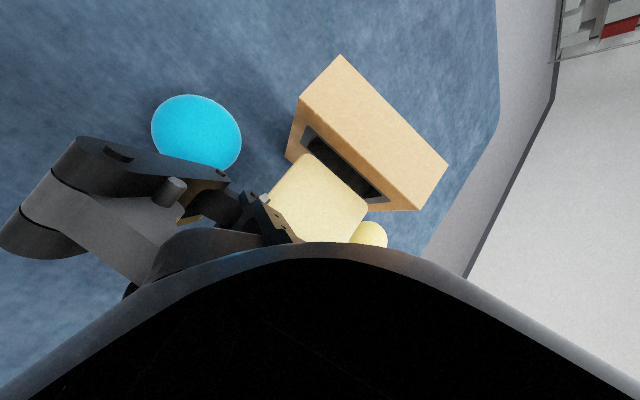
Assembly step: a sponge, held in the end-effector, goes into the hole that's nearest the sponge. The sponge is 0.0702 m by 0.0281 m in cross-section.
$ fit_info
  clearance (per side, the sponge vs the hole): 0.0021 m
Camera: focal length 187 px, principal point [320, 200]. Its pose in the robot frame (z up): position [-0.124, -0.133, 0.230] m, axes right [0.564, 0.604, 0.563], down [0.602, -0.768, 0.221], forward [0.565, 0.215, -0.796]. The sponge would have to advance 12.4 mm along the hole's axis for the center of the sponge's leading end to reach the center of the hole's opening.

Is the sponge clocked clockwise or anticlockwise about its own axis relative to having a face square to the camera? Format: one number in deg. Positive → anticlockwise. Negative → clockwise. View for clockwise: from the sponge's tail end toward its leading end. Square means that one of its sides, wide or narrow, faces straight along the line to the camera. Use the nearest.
-11
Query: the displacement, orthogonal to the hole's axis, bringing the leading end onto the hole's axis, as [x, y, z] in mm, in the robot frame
[-0.6, 0.0, 0.0]
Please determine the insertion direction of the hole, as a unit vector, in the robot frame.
[0.00, 1.00, 0.00]
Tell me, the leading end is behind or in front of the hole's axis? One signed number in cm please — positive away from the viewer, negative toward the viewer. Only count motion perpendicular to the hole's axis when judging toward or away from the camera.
0.0
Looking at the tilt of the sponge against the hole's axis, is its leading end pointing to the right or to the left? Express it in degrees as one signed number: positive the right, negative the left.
-1
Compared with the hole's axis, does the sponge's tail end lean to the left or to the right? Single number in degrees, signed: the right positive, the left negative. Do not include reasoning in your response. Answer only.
1
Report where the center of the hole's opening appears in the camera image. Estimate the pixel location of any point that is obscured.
[342, 170]
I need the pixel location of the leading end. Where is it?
[334, 181]
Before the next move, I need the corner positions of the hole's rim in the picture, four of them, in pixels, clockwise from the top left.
[314, 133], [383, 196], [364, 198], [306, 147]
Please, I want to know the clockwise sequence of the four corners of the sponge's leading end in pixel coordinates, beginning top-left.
[310, 151], [369, 203], [353, 205], [302, 160]
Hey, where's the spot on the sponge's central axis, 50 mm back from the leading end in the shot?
[298, 228]
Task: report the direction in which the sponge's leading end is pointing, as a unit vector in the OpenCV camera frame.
[0.59, -0.77, 0.24]
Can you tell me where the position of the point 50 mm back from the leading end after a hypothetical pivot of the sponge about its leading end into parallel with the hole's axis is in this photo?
[297, 228]
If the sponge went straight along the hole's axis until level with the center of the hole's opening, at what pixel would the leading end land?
[342, 170]
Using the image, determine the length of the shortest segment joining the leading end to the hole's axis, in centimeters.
0.1 cm
